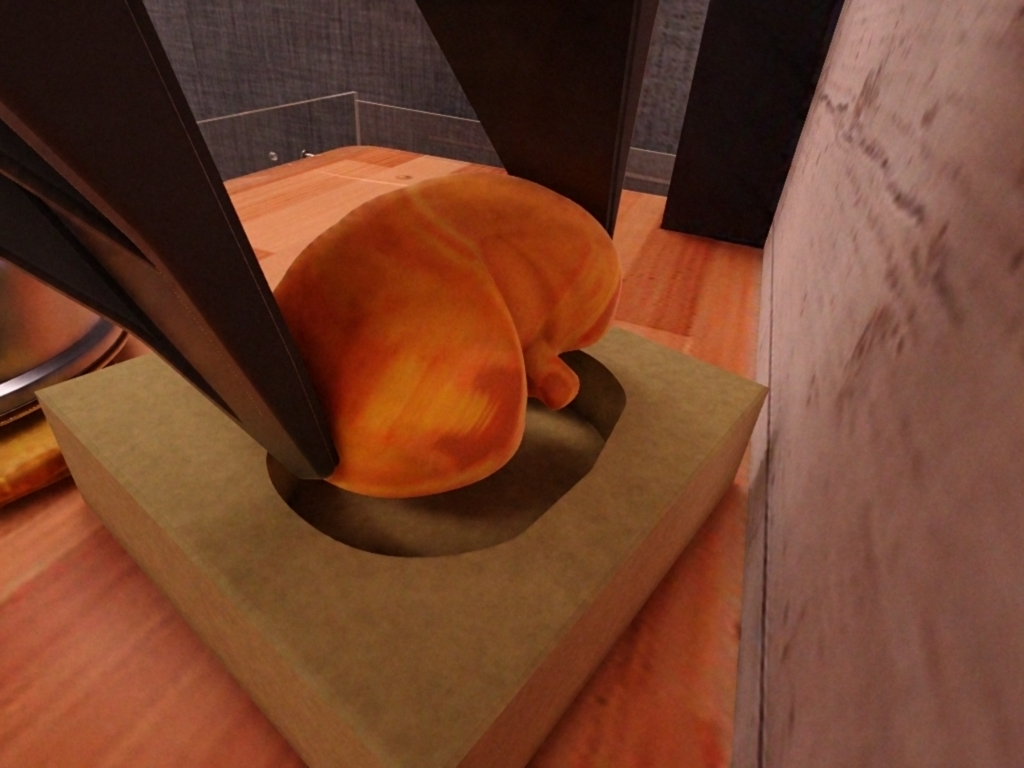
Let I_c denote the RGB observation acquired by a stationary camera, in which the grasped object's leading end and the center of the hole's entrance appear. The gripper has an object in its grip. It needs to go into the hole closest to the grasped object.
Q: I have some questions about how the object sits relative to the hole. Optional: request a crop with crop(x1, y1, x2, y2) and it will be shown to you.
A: crop(90, 30, 700, 640)
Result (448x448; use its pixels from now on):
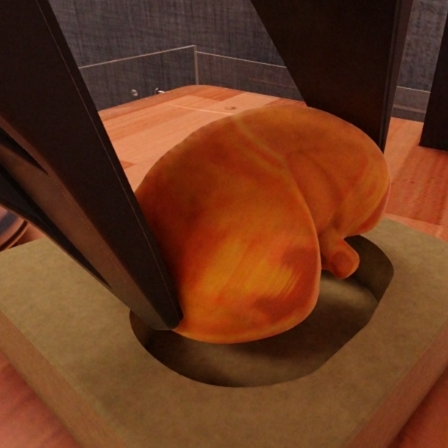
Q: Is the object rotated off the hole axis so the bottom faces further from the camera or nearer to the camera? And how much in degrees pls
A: 13 degrees further
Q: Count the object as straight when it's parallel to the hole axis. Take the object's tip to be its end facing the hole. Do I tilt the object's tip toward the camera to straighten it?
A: Yes.
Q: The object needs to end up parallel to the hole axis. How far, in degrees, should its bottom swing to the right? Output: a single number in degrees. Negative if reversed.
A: -6
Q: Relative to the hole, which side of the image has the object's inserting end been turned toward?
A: Right
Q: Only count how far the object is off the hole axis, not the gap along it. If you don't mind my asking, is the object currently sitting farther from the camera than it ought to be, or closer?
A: farther
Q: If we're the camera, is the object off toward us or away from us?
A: away from us
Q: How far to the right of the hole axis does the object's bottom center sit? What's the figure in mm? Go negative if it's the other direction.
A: -1.9
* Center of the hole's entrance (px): (273, 278)
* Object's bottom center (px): (266, 231)
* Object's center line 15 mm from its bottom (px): (260, 178)
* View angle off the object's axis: 48 degrees
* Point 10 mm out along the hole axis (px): (274, 242)
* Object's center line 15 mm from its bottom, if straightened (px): (268, 171)
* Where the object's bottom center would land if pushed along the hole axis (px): (265, 263)
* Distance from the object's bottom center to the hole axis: 6.7 mm
